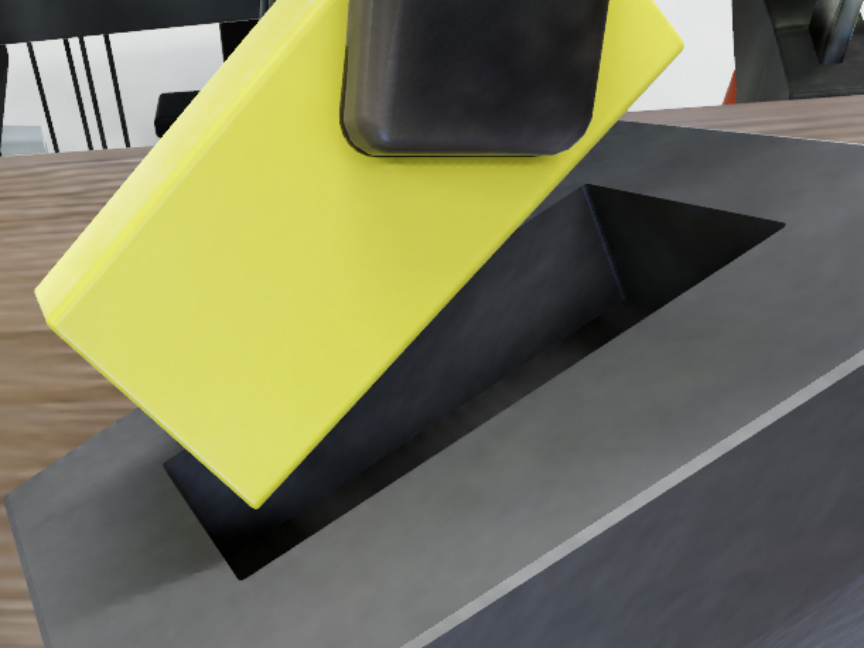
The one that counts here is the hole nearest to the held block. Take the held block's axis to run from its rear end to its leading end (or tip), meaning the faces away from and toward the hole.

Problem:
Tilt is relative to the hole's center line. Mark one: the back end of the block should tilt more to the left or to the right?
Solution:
right
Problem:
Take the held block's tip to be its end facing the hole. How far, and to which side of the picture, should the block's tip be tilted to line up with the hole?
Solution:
17° to the left
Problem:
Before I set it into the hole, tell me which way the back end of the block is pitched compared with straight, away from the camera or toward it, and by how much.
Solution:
Away from the camera by 3°
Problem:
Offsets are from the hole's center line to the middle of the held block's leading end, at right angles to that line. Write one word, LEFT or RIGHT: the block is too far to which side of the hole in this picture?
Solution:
RIGHT
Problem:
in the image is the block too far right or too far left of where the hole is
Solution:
too far right
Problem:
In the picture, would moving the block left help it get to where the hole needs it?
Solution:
Yes
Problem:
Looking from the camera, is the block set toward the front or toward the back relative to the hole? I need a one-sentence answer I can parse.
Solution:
It is set toward the back.
